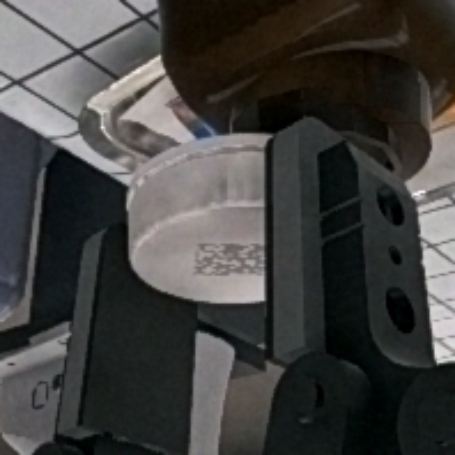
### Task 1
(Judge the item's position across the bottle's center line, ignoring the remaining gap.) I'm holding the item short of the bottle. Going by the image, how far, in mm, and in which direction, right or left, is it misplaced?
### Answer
13.7 mm, left

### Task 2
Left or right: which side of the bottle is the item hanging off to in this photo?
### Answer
left

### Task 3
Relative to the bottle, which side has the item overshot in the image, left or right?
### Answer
Left

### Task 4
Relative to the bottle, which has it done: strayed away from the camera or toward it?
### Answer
toward

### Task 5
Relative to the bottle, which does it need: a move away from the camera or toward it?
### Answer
away

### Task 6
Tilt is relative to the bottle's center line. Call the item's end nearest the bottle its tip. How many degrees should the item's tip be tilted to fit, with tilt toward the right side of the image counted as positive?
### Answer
2°

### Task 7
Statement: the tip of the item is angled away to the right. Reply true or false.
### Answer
false

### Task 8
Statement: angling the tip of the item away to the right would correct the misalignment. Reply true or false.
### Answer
true
